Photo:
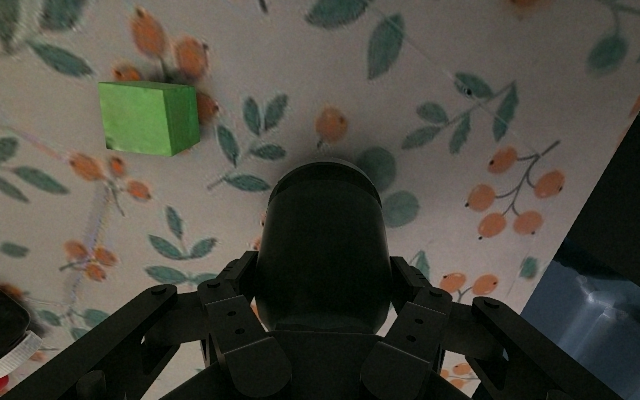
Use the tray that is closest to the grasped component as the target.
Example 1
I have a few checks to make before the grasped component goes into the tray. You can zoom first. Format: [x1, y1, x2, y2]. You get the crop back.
[200, 70, 490, 360]
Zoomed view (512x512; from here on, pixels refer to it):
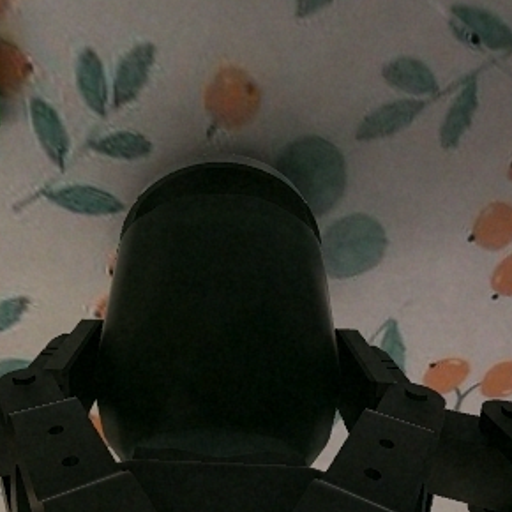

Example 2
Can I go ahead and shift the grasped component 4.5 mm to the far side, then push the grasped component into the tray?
No. Swing the grasped component's back end 16° to the near side, pivoting on its leading end. Then make that move, and guide it straight in.
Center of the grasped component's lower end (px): (219, 275)
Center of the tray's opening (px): (219, 259)
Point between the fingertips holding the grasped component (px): (217, 350)
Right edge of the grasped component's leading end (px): (323, 277)
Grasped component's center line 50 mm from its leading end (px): (216, 402)
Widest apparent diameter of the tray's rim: 194 px
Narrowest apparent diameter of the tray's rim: 165 px
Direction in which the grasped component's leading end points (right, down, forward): [0.03, -0.67, 0.75]
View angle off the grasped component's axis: 47°
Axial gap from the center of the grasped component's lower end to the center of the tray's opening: 19.5 mm
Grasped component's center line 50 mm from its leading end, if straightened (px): (218, 371)
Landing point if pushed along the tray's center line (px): (219, 250)
